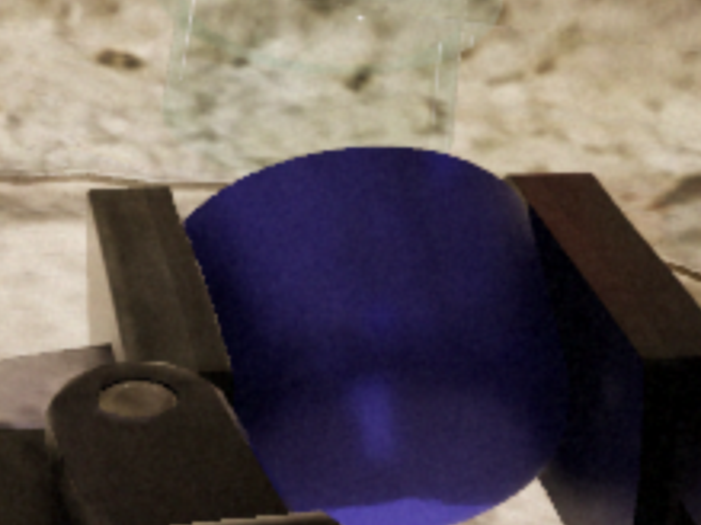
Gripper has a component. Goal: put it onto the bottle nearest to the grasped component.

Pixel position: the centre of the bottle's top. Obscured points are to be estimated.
(305, 126)
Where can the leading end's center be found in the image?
(343, 262)
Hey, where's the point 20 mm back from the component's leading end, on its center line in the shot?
(383, 466)
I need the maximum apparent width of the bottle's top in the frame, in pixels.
296 px
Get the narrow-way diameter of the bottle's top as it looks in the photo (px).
129 px
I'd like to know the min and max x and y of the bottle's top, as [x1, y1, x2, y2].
[160, 56, 455, 188]
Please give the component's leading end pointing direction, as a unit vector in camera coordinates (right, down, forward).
[-0.02, -0.76, 0.64]
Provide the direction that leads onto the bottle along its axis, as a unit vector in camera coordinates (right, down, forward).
[0.19, -0.90, 0.40]
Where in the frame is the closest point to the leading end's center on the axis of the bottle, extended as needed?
(288, 259)
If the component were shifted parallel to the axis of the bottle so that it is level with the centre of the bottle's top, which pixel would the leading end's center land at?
(358, 128)
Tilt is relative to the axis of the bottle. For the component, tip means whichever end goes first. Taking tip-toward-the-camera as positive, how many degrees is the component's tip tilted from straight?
-15 degrees
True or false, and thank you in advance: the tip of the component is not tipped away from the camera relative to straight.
False
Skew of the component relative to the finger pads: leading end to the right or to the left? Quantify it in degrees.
0 deg
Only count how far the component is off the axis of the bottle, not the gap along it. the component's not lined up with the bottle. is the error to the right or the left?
to the right
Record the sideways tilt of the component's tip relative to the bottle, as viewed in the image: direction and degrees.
Left, 14°
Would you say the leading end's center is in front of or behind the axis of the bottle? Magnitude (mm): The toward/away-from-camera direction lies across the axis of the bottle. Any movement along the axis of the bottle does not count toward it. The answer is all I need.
In front, 0.8 mm
